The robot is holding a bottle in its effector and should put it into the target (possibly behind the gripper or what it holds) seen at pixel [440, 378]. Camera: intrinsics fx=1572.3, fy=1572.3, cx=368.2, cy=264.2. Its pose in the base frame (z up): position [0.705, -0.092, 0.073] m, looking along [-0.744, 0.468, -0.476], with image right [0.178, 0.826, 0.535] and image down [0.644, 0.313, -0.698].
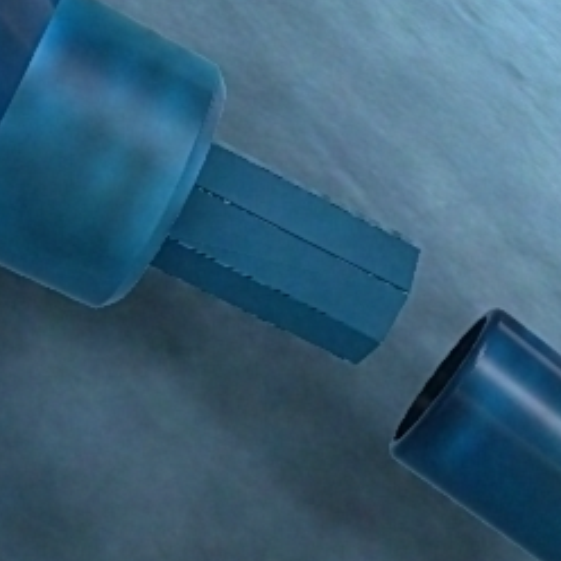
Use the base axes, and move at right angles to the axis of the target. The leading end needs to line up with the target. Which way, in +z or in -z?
-z
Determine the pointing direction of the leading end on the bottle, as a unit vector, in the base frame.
[0.23, 0.97, 0.02]
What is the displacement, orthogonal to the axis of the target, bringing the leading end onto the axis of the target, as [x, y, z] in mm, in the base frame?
[0.1, 0.0, -3.0]
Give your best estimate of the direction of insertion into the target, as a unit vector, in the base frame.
[0.50, 0.86, 0.00]
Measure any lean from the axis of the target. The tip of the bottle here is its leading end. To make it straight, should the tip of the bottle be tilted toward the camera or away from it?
The tip should be tilted 14° toward the camera.
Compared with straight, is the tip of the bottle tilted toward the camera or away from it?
The tip is tilted 14° away from the camera.
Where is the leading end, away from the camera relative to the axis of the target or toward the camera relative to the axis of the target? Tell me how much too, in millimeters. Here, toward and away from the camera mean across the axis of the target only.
Toward, 1.4 mm
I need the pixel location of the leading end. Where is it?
(382, 300)
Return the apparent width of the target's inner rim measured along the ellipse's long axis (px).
154 px
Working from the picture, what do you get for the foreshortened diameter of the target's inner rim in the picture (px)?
17 px
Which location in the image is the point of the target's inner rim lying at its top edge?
(486, 315)
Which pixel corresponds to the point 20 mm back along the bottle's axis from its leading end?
(198, 208)
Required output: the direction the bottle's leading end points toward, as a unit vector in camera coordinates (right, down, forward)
[0.86, 0.43, 0.28]
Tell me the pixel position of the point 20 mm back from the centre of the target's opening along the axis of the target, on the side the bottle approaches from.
(275, 255)
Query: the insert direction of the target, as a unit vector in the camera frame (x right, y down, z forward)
[0.80, 0.60, 0.03]
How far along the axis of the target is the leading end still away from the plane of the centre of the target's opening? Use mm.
9.1 mm
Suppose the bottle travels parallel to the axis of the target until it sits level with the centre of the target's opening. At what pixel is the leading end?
(458, 356)
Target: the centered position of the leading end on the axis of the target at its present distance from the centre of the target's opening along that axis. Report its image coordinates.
(365, 322)
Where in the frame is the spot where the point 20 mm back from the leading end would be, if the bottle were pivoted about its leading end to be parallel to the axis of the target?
(215, 176)
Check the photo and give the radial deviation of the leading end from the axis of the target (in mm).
3.0 mm
